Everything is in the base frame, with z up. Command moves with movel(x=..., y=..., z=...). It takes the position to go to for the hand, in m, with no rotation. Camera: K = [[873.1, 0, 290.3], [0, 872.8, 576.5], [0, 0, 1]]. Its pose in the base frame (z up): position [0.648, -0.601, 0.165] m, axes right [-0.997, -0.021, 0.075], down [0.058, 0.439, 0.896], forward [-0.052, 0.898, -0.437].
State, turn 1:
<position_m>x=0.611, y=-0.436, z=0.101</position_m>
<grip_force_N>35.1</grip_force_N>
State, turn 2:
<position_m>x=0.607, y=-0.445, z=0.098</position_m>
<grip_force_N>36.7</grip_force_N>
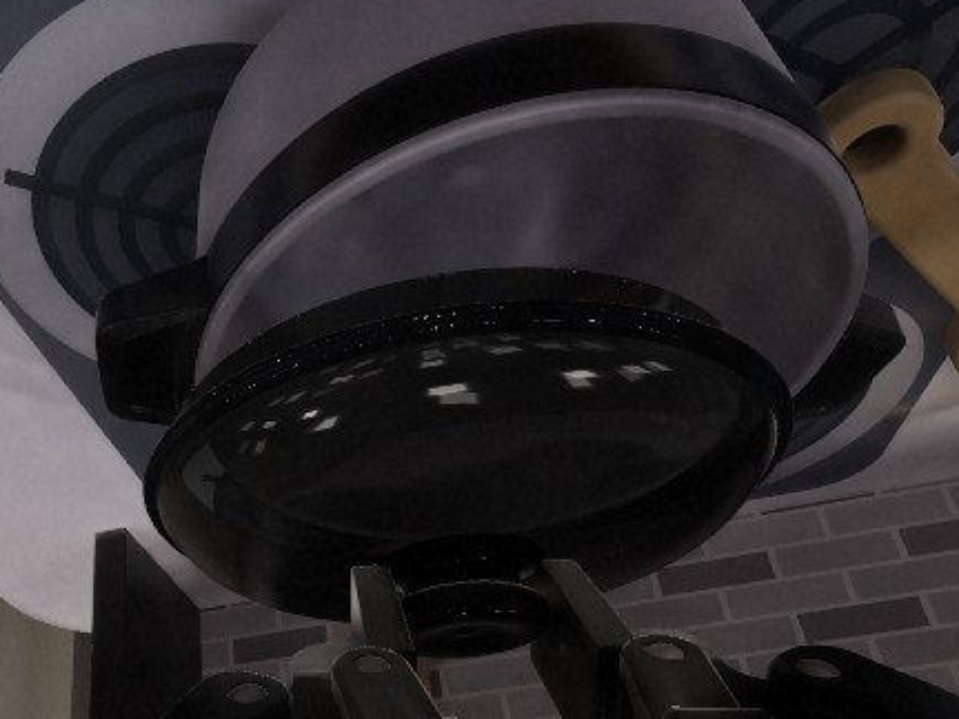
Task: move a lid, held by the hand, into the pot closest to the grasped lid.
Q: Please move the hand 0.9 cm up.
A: movel(x=0.607, y=-0.445, z=0.107)

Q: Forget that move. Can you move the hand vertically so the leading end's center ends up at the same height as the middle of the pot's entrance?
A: movel(x=0.607, y=-0.445, z=0.090)

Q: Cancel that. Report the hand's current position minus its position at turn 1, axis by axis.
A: x=-0.004, y=-0.009, z=-0.003

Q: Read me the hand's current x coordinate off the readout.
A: 0.607 m
